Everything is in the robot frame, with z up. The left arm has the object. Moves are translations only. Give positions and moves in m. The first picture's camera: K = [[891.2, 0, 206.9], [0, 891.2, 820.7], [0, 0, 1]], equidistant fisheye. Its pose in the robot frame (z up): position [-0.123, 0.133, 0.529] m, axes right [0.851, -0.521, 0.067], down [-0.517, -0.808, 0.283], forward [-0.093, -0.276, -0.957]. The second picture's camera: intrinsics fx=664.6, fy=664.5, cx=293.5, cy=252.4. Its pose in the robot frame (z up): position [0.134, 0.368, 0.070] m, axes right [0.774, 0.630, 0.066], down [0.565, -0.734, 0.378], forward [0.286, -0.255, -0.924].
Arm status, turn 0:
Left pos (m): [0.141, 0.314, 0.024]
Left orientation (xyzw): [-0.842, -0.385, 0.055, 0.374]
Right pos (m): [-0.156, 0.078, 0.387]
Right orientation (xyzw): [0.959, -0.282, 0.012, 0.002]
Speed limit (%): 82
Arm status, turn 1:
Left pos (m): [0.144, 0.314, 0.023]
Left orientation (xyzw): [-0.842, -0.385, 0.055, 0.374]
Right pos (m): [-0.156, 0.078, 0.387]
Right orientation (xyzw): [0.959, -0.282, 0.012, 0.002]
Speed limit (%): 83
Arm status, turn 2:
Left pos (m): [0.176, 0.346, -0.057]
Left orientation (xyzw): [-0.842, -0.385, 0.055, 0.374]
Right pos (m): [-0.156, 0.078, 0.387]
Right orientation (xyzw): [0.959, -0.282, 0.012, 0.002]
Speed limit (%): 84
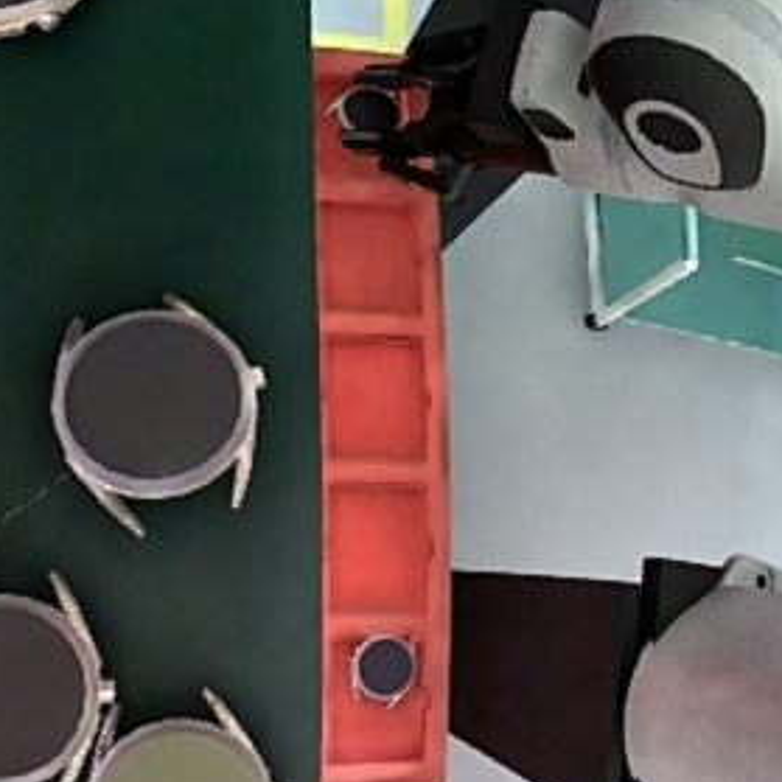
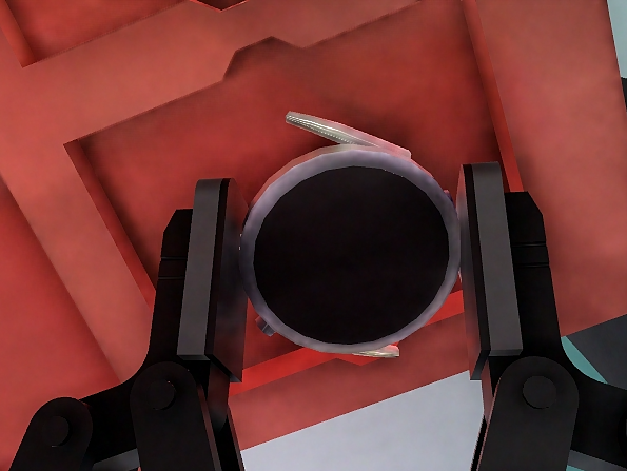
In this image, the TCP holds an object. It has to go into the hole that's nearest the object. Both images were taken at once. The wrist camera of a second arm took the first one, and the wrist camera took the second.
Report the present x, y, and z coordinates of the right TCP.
[-0.156, 0.078, 0.387]
